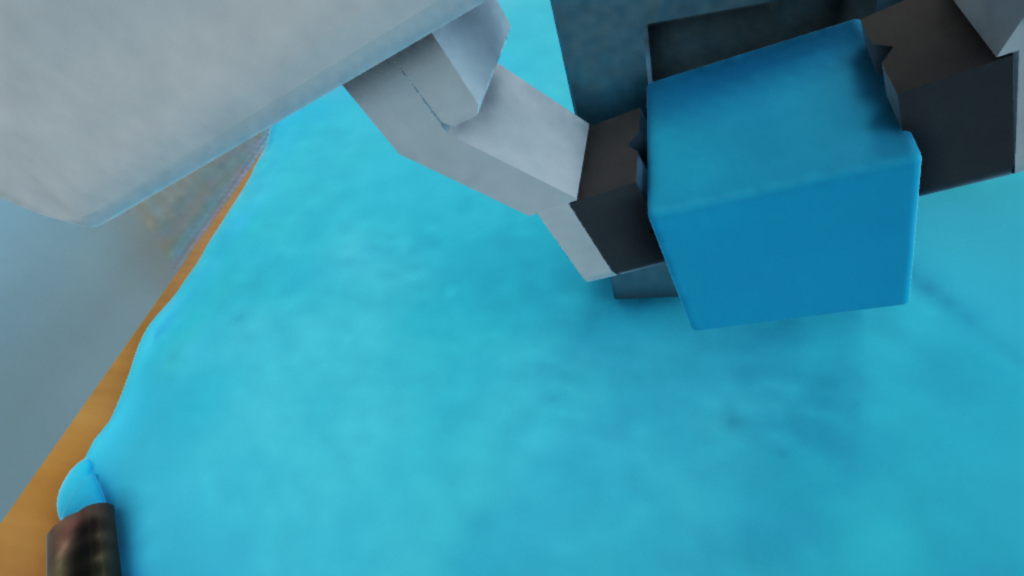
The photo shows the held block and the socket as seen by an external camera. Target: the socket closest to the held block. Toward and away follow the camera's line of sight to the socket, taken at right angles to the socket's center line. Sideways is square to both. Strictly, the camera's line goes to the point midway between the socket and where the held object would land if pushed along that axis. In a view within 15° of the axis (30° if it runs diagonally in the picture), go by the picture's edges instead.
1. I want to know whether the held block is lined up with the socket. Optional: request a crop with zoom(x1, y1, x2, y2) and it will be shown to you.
zoom(520, 0, 970, 450)
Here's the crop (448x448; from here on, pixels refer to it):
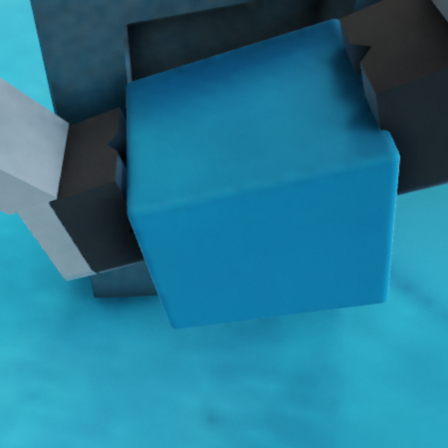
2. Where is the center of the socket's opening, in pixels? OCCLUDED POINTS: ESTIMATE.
(228, 93)
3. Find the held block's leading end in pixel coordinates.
(236, 124)
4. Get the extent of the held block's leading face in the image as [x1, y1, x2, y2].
[124, 14, 340, 203]
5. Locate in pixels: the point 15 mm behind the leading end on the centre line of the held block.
(249, 189)
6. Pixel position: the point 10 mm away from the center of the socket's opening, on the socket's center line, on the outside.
(235, 132)
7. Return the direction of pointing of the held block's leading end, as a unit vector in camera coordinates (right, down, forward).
[0.14, -0.79, 0.60]
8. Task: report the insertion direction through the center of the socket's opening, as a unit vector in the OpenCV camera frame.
[0.14, -0.80, 0.59]
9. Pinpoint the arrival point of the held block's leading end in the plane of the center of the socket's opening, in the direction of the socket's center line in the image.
(232, 102)
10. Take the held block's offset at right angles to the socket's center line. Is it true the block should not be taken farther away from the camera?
Yes
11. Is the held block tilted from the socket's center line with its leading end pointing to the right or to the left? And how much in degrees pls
Left, 0.4°
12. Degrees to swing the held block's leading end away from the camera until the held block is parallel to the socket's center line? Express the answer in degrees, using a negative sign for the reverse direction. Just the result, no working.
-0.8
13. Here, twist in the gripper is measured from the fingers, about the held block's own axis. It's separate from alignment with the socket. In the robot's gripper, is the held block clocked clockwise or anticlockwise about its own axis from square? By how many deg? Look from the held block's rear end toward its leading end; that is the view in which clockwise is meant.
Clockwise, 6.7°
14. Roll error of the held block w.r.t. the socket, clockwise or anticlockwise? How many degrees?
Anticlockwise, 10.2°
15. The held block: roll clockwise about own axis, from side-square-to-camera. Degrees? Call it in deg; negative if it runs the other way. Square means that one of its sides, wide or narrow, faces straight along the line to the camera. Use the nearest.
1.1
